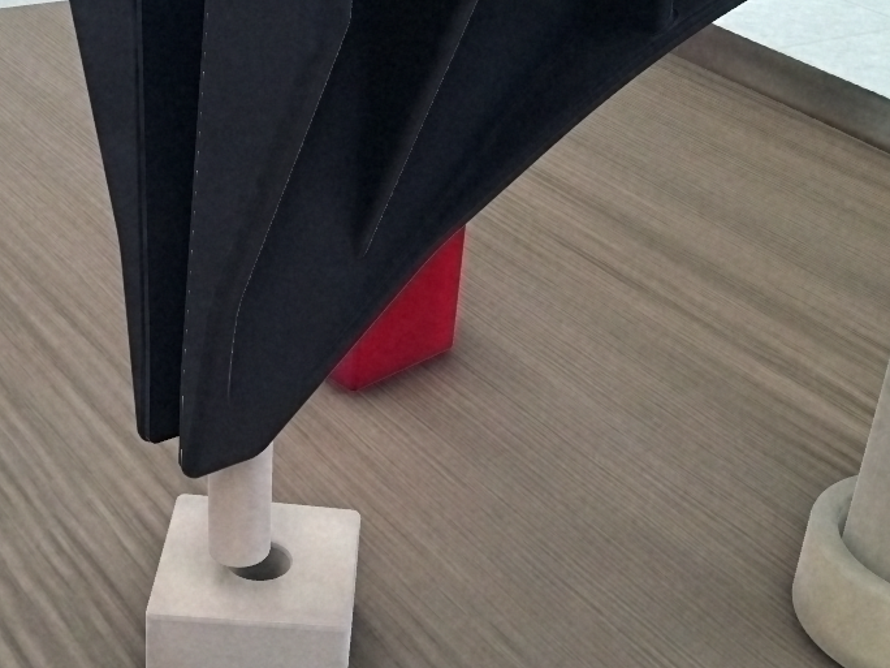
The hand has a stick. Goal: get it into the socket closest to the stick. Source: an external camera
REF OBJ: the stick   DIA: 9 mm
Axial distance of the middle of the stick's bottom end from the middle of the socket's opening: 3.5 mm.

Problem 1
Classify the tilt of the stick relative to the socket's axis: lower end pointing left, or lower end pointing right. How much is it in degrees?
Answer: right, 1°
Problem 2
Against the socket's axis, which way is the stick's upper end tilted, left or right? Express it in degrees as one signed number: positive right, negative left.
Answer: -1
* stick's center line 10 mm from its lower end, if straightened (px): (241, 492)
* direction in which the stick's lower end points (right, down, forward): [-0.06, 0.86, 0.50]
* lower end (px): (239, 549)
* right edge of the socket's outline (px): (291, 559)
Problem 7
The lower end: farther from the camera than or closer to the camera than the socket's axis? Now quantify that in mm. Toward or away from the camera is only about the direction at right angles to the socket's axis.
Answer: closer, 3 mm
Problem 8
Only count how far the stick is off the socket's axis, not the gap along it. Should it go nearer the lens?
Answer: No
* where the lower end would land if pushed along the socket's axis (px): (238, 569)
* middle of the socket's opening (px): (259, 558)
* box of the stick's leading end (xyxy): [207, 530, 270, 568]
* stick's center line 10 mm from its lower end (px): (239, 493)
